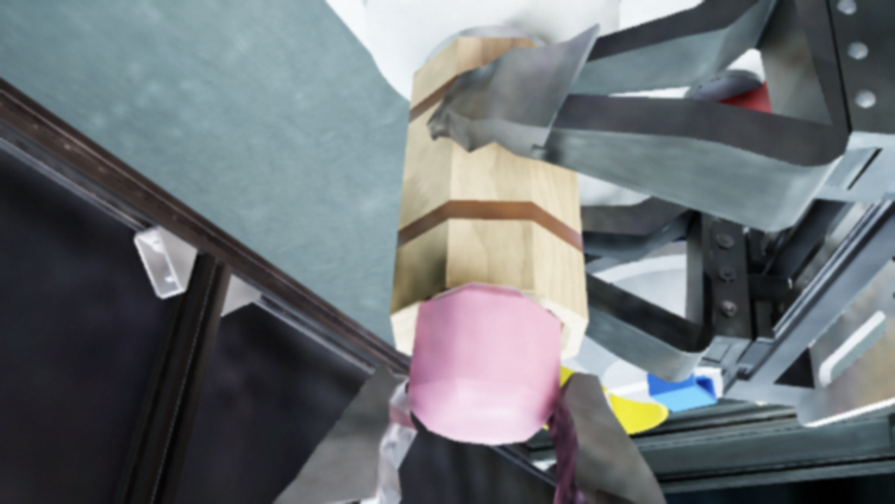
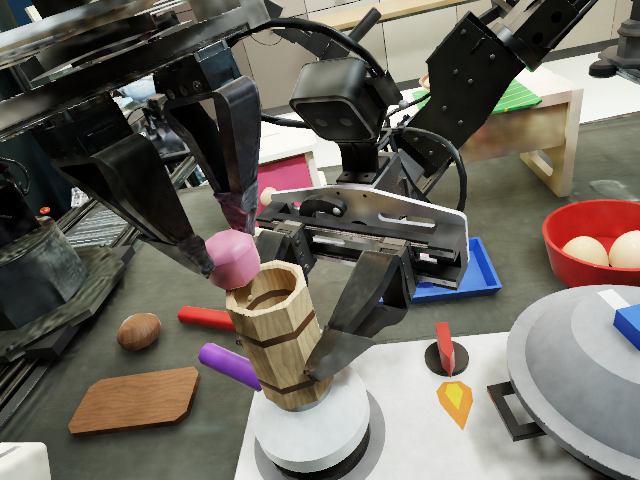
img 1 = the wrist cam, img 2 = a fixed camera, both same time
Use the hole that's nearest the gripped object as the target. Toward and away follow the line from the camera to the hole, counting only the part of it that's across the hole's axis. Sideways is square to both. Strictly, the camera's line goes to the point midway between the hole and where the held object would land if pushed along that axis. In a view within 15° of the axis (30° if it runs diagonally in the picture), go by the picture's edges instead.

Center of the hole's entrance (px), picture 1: (486, 336)
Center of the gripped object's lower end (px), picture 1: (488, 304)
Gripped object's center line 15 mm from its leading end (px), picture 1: (483, 377)
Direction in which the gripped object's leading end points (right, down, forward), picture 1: [0.10, -0.86, 0.50]
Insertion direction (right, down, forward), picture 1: [0.04, -0.84, 0.54]
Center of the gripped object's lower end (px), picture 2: (238, 276)
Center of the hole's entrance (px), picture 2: (265, 286)
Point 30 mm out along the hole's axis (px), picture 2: (247, 239)
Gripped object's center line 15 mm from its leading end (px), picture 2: (229, 255)
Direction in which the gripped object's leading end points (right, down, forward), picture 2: [0.21, 0.78, 0.59]
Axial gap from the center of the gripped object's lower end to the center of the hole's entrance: 2.0 mm
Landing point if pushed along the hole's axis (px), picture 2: (239, 279)
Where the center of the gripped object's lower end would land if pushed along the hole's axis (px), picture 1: (488, 296)
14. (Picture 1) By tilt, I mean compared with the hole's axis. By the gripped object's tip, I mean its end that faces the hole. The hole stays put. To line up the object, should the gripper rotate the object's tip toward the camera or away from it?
Rotate the tip 2.5° away from the camera.
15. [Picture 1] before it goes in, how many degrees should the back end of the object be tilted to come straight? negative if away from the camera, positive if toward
+2.5°
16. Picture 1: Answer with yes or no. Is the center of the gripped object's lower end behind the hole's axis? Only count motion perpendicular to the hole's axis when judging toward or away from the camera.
No
